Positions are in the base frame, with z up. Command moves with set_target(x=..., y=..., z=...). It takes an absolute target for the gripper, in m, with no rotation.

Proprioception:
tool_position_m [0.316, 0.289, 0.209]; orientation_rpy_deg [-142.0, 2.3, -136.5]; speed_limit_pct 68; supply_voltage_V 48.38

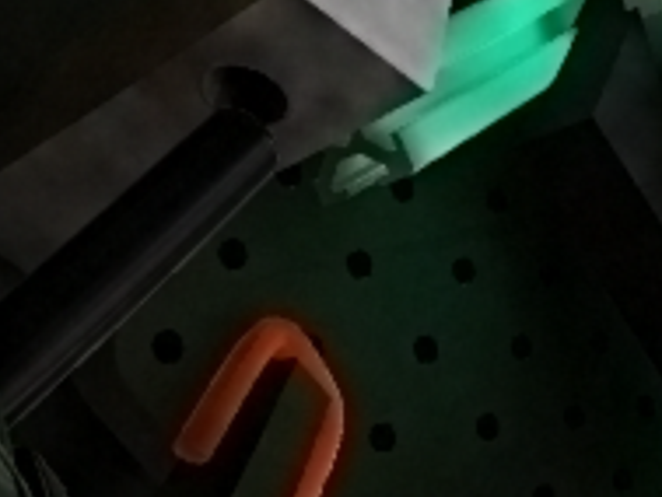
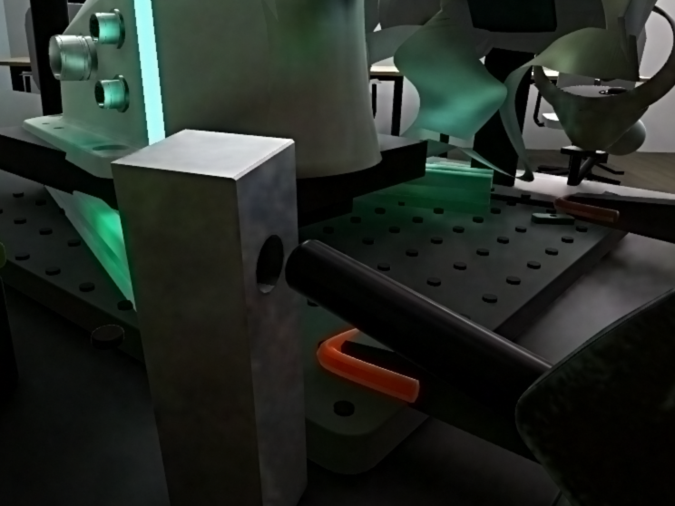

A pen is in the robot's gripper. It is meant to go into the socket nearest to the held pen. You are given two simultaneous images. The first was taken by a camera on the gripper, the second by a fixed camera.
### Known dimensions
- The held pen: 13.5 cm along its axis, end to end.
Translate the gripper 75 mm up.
set_target(x=0.316, y=0.289, z=0.284)
